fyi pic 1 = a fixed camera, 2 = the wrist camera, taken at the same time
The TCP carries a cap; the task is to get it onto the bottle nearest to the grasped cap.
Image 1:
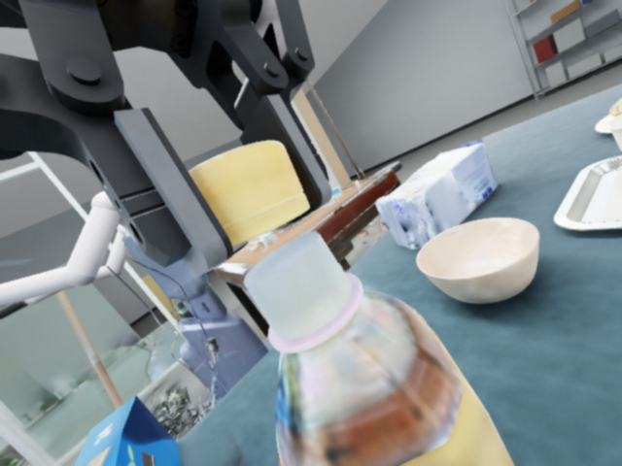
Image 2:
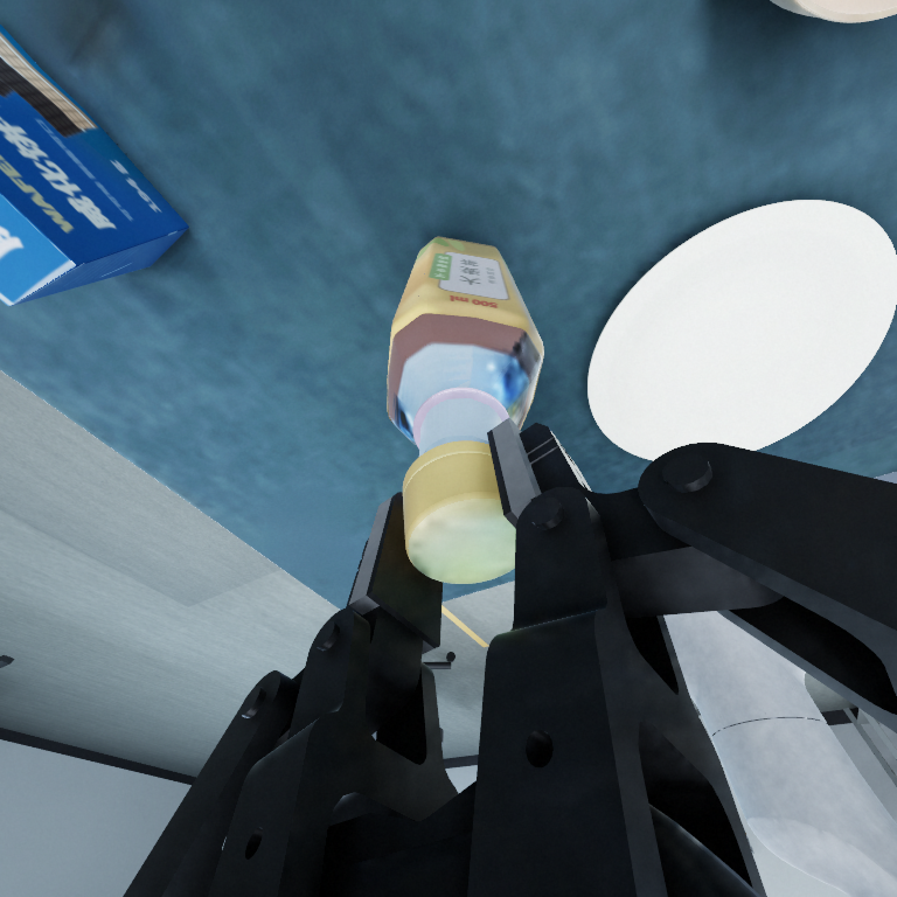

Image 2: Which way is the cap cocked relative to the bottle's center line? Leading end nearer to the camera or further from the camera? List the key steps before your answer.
If it were straight, the cap would be seen about 44° from end-on
It's seen about 43° from end-on
Its tail end leans 44 - 43 = 1° nearer to the camera, so its leading end points further from the camera
Final answer: Further
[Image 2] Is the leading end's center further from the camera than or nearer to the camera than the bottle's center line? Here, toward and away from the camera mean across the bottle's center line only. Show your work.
Image 2: leading end at (460, 486), bottle at (462, 470)
Image 1: leading end at (262, 228), bottle at (281, 255)
Let g be the gap along the axis, d the offset away from image 2's camera, and s the offset to the right in image 2
s ≈ -0.6 mm
In image 2 it looks 4.6 mm out along the axis: 0.66 g + 0.75 d = 4.6
In image 1 it looks 10.2 mm out along the axis: 0.97 g - 0.22 d - 0.03 s = 10.2
Solving: g = 9.9 mm, d = -2.6 mm
Final answer: Nearer
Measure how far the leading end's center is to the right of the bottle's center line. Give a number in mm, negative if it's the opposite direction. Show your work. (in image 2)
Leading end at (460, 486), bottle at (462, 470)
Gap along the axis ≈ 9.9 mm
Pushed straight on, it lands at (460, 463)
Its miss has a component of 1.9 px to the left
Scale that way ≈ 3.31 px/mm
Offset = 1.9 / 3.31 = 0.6 mm
Final answer: -0.6
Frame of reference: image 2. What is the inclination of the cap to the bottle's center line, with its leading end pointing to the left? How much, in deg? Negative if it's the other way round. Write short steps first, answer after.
Leading end at (460, 486)
20 mm back along its center line: (471, 543)
If it were straight, that would be at (459, 546)
The difference has a component of 11.5 px to the right
At about 4.23 px/mm, that's 11.5 / 4.23 = 2.7 mm
Its tail end leans asin(2.7 / 20) = 8° that way, so its leading end points to the left
Final answer: 8
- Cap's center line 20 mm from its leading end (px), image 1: (233, 166)
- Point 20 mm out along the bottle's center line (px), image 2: (462, 521)
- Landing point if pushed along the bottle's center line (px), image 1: (279, 254)
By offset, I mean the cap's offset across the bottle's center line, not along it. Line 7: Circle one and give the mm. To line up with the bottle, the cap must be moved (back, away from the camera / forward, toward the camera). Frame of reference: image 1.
Forward, toward the camera, 2.7 mm
